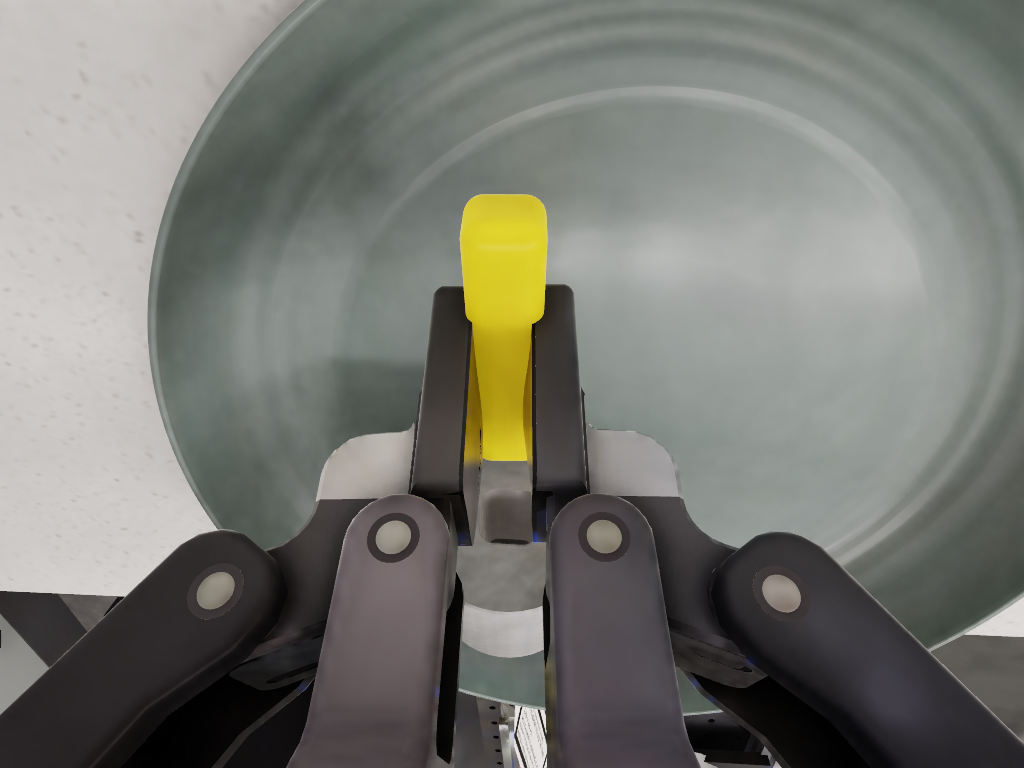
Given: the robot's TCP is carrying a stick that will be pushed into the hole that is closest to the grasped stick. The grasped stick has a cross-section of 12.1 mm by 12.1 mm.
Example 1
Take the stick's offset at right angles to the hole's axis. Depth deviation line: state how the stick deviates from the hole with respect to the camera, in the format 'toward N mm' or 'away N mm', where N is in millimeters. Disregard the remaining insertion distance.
away 3 mm
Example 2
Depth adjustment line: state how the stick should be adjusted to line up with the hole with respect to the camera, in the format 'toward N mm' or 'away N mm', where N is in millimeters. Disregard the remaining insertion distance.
toward 3 mm
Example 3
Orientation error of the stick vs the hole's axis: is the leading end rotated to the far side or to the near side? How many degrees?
5.4° to the near side
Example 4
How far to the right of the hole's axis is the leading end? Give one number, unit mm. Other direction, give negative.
0
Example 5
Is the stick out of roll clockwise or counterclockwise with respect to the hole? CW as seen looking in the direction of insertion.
Counterclockwise
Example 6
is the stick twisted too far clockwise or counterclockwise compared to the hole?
counterclockwise
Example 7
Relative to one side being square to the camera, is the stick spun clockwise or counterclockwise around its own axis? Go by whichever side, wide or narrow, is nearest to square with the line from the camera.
Clockwise
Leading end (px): (507,442)
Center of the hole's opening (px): (508,516)
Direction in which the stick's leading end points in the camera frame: [0.00, 0.68, 0.73]
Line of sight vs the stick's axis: 37.2°
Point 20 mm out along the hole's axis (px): (508,476)
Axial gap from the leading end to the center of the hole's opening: 30 mm
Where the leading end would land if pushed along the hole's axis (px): (508,506)
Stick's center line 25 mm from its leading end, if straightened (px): (506,364)
